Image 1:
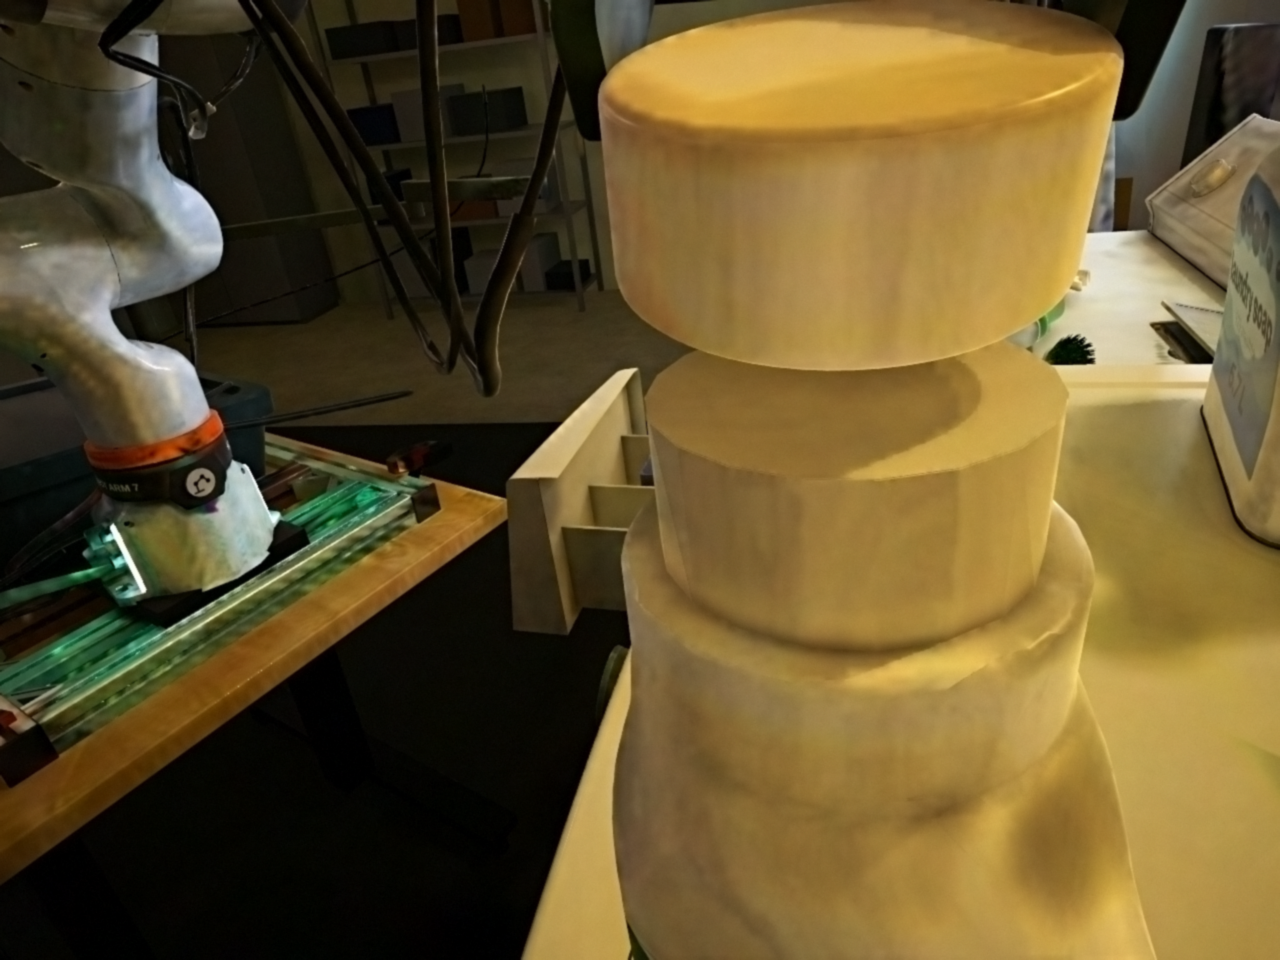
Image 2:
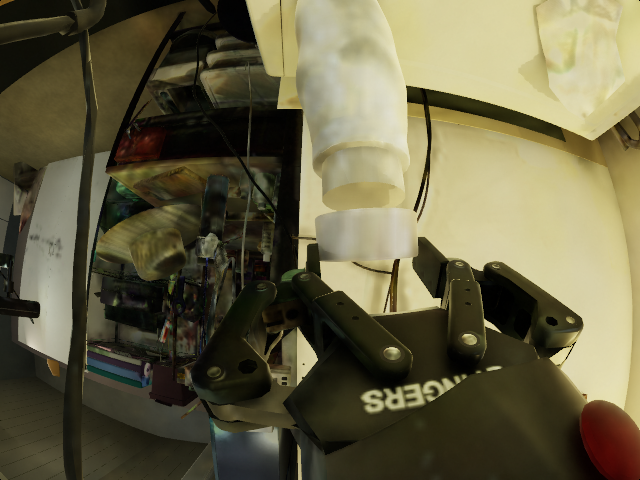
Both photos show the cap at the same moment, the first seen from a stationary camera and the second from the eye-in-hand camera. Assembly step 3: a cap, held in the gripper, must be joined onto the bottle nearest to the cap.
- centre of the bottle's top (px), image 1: x=844, y=382
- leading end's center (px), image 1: x=832, y=257
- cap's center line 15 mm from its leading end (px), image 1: x=838, y=149
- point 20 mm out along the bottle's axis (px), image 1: x=846, y=234
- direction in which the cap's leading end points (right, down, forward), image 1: [0.11, 0.76, 0.64]
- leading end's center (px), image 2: x=365, y=215
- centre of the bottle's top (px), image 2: x=364, y=199
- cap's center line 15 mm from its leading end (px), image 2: x=367, y=239
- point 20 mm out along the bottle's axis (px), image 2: x=365, y=228
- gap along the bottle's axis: 1.4 cm
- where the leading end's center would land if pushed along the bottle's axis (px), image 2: x=364, y=193
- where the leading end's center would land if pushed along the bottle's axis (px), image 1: x=832, y=354

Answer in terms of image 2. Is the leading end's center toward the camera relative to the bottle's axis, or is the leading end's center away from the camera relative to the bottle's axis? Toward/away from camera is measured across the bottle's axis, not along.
toward

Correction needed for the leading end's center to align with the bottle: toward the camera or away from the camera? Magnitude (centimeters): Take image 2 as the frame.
away, 1.1 cm

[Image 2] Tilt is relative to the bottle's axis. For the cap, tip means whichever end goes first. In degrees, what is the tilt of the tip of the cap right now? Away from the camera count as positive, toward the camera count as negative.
-12°

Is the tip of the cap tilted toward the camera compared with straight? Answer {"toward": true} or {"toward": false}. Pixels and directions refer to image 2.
{"toward": true}

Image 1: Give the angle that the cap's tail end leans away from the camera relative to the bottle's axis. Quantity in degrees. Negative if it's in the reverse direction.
-11

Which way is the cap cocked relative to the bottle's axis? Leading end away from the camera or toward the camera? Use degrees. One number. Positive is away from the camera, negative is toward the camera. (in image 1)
11

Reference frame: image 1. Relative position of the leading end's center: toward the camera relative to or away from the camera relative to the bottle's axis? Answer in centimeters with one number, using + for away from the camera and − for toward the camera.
1.1

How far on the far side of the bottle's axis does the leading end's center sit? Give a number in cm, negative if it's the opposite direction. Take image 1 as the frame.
1.1
